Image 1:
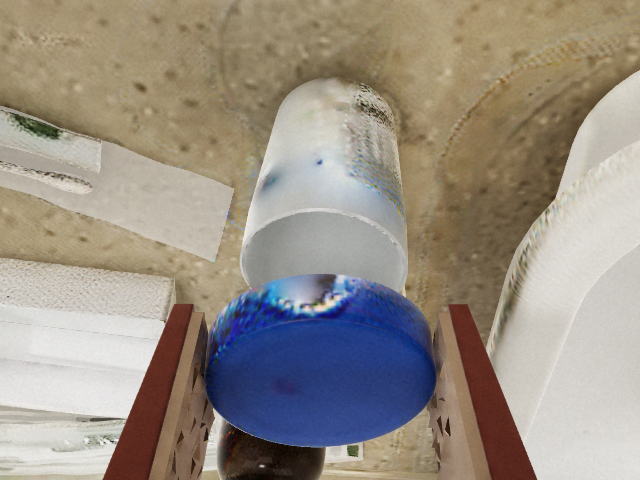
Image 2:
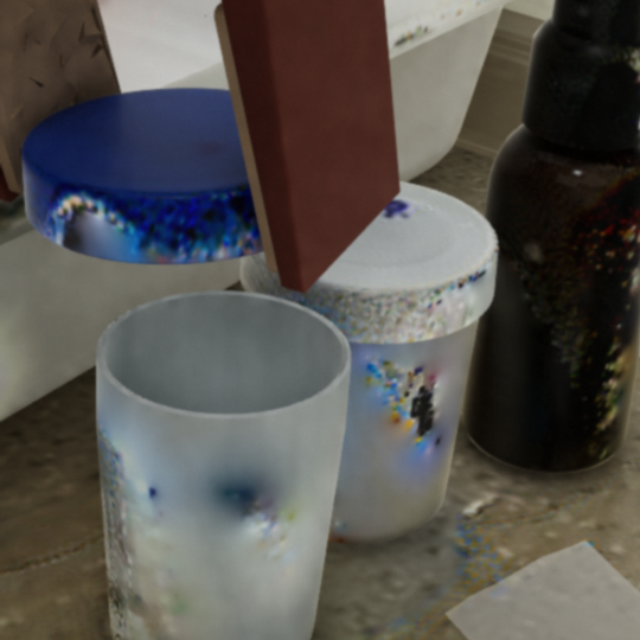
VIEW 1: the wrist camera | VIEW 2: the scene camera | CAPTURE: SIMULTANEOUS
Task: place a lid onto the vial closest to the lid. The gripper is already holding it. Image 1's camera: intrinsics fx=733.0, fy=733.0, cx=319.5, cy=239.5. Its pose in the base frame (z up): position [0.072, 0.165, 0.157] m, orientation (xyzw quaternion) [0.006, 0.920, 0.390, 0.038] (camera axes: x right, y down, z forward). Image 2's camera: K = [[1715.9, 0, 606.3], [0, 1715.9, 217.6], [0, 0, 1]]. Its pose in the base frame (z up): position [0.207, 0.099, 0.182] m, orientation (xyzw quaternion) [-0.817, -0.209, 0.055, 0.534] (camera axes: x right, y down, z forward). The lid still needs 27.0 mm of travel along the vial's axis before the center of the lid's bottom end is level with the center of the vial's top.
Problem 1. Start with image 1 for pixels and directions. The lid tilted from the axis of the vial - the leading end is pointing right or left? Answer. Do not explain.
left
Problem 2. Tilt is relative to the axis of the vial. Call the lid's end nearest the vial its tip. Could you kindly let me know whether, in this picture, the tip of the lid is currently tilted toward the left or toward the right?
The tip is tilted toward the left.
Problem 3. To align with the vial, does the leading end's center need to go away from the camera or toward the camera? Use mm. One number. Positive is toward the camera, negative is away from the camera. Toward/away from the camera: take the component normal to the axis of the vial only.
-9.8
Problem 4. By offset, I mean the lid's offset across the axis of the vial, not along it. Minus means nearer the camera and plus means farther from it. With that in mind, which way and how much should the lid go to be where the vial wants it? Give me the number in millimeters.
+9.8 mm
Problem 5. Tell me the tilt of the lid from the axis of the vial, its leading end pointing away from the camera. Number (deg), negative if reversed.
+0.8
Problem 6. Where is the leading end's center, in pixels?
x=319, y=346
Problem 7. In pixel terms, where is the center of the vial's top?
x=323, y=270
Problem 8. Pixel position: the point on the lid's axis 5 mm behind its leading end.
x=320, y=369
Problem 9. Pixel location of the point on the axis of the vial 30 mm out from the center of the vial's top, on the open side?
x=313, y=390
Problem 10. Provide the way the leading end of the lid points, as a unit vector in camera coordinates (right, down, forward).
[-0.02, -0.71, 0.70]
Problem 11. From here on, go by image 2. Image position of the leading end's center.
x=182, y=201
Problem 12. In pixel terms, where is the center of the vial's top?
x=225, y=348
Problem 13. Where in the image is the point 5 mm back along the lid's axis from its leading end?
x=180, y=167
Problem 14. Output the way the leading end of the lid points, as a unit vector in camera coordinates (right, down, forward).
[-0.06, 0.91, 0.40]
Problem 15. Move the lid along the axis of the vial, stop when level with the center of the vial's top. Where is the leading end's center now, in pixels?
x=177, y=373
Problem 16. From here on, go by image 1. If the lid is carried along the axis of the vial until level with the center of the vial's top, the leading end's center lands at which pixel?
x=328, y=239
